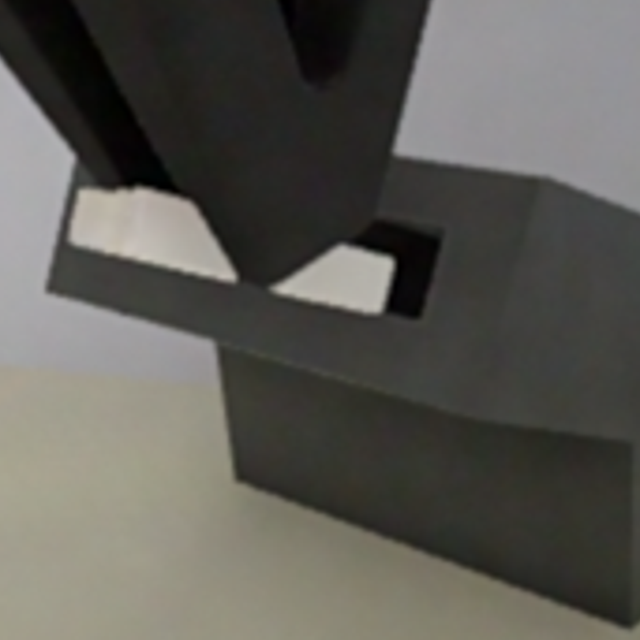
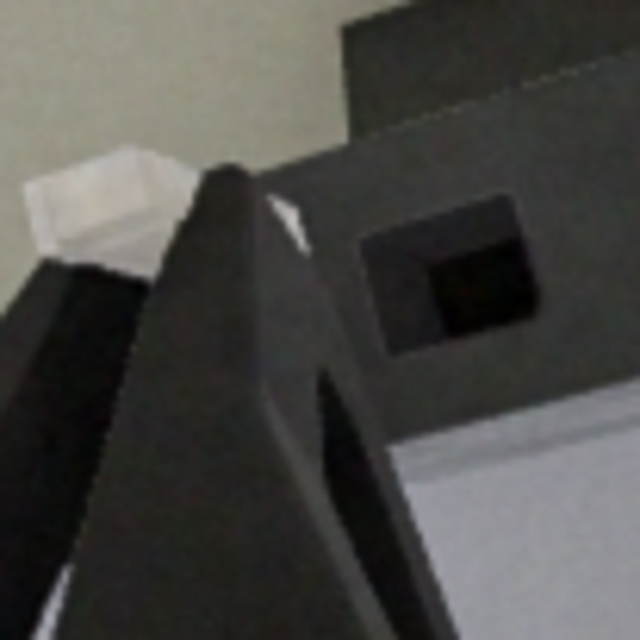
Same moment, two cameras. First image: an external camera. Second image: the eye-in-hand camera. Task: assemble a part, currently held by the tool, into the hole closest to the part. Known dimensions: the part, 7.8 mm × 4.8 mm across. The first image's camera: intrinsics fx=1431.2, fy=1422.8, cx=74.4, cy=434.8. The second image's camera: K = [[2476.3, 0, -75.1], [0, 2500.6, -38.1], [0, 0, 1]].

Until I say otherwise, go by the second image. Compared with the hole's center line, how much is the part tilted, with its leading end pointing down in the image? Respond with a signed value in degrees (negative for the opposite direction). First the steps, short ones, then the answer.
Leading end at (257, 254)
30 mm back along its center line: (92, 202)
If it were straight, that would be at (91, 197)
The difference has a component of 3.7 px down in the image
At about 16.39 px/mm, that's 3.7 / 16.39 = 0.2 mm
Its back end leans asin(0.2 / 30) = 0° that way
Answer: 0
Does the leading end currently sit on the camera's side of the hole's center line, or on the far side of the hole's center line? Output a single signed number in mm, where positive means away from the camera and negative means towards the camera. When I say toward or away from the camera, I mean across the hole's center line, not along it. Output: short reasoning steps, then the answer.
The second image: leading end at (257, 254), hole at (449, 275)
The first image: leading end at (352, 280), hole at (381, 264)
Let g be the gap along the axis, d the offset away from the second image's camera, and s the offset downward in the second image
s ≈ 3.4 mm
In the second image it looks 13.1 mm out along the axis: 0.29 g + 0.96 d - 0.03 s = 13.1
In the first image it looks 2.1 mm out along the axis: 0.58 g - 0.68 d - 0.44 s = 2.1
Solving: g = 16.5 mm, d = 8.8 mm
Answer: 8.8
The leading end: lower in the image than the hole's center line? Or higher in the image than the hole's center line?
lower
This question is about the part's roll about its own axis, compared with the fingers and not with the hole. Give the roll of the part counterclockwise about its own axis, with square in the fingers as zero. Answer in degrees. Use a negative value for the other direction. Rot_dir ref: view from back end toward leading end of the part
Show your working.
Across its leading end, its midline runs from (248, 222) to (266, 286)
Square in the fingers, that would run from (249, 222) to (265, 286)
So it's rolled about 1° counterclockwise
Answer: 1
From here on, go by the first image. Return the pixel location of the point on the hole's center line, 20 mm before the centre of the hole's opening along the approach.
(255, 231)
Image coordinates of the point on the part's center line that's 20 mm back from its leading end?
(203, 242)
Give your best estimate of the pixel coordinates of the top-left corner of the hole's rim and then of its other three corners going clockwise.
(344, 208), (446, 227), (421, 323), (321, 298)
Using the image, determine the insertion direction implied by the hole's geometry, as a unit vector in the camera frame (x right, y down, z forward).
[0.72, 0.07, 0.69]
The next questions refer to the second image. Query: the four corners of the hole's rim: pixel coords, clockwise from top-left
(356, 238), (510, 191), (545, 314), (388, 358)
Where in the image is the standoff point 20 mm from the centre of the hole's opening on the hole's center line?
(370, 243)
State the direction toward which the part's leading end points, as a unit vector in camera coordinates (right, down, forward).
[0.46, 0.21, 0.87]
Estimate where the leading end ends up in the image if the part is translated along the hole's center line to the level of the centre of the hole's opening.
(329, 278)
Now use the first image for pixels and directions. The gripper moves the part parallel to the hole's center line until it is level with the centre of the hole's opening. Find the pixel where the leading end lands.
(452, 304)
